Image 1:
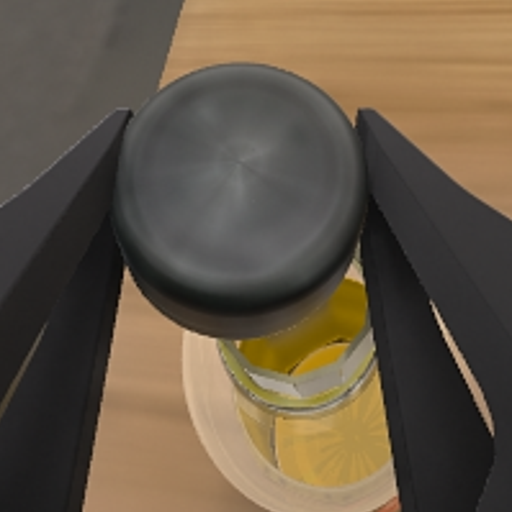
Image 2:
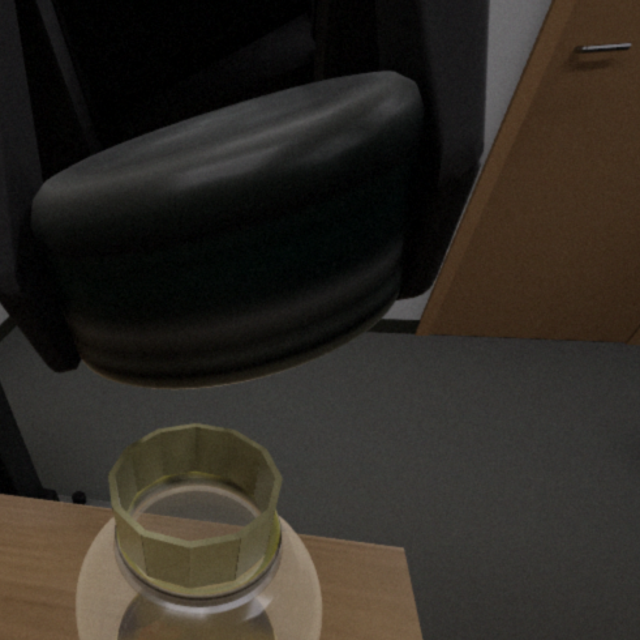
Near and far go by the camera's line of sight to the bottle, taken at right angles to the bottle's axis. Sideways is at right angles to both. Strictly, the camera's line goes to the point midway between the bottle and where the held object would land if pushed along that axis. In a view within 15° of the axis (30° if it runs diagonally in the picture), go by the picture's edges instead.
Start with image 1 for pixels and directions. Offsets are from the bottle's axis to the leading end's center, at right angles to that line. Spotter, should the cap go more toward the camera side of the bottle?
Yes
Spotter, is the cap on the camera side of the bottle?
No
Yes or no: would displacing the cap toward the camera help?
Yes
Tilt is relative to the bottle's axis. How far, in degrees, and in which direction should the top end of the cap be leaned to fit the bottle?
9° to the left
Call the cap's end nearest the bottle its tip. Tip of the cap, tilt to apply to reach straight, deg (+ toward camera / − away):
5°
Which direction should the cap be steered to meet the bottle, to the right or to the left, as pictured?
It should be steered to the right.
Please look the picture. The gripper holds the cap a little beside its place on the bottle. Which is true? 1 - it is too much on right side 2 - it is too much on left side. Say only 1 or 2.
2
